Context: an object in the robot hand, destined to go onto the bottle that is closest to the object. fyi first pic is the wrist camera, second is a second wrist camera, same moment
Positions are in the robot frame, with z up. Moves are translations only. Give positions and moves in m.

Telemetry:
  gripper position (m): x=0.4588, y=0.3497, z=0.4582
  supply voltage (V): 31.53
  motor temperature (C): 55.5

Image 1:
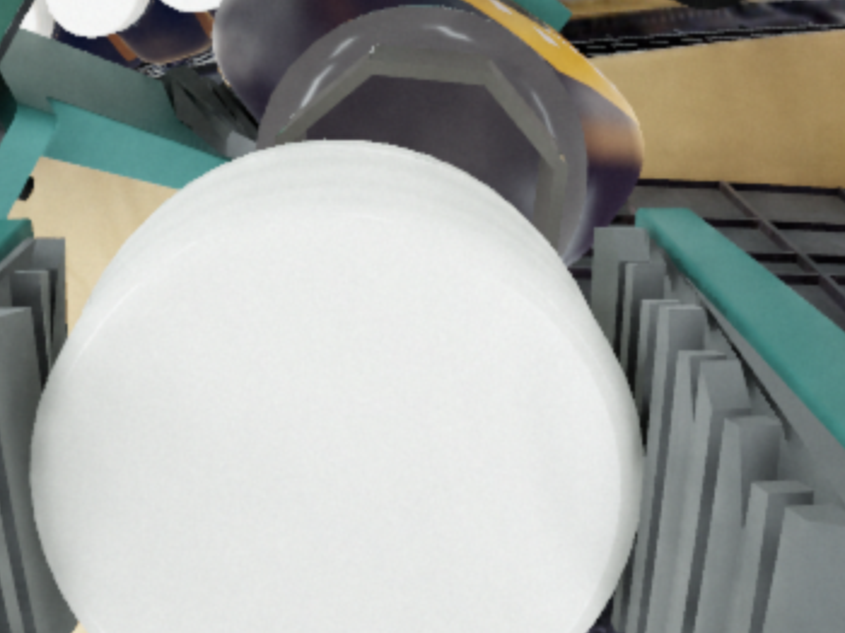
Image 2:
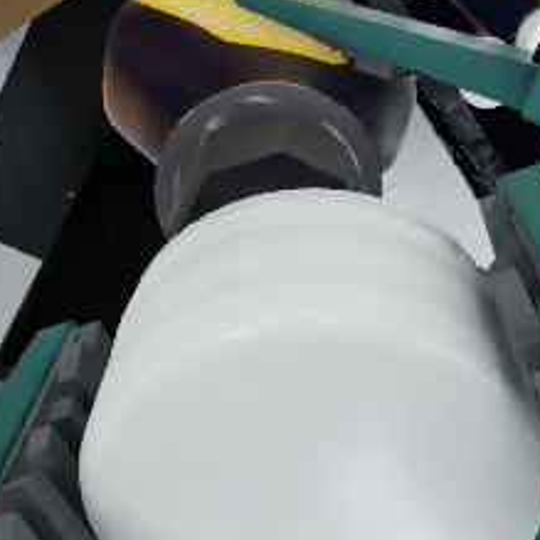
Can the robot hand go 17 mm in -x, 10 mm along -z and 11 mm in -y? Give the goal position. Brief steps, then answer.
Now at x=0.4588, y=0.3497, z=0.4582
Move by x=-0.0170, y=-0.0110, z=-0.0100
x: 0.4588 - 0.0170 = 0.4418
y: 0.3497 - 0.0110 = 0.3387
z: 0.4582 - 0.0100 = 0.4482
=> x=0.4418, y=0.3387, z=0.4482
